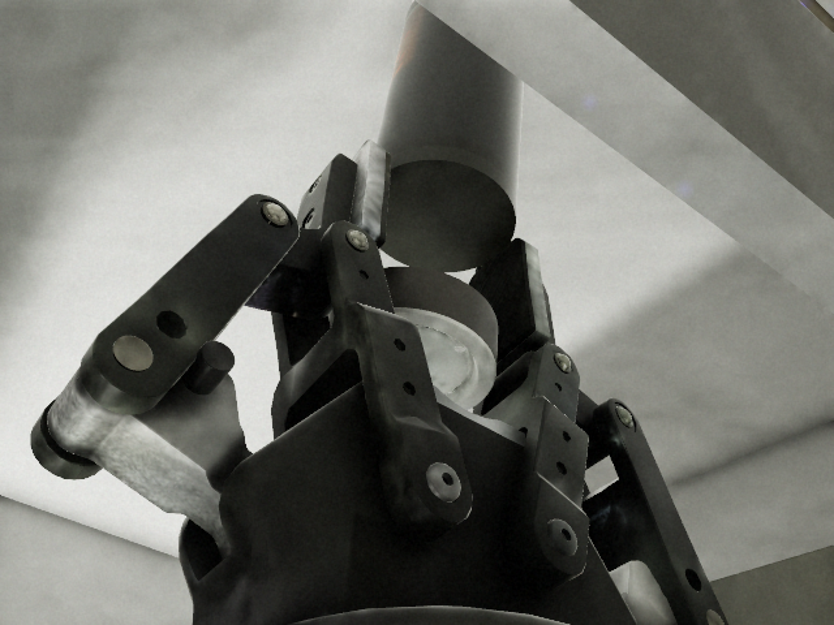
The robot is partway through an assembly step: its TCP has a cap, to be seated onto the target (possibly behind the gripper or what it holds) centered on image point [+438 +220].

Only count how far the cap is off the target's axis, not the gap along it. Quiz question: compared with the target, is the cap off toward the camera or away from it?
Away from it
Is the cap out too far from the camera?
Yes
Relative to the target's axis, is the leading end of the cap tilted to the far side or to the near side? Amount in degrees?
2.0 degrees to the far side
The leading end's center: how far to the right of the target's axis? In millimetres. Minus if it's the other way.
-3
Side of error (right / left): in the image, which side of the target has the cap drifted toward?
Left
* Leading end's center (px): [411, 327]
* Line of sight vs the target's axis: 44.0 degrees
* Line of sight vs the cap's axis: 49.7 degrees
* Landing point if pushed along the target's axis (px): [426, 223]
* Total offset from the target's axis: 3 mm
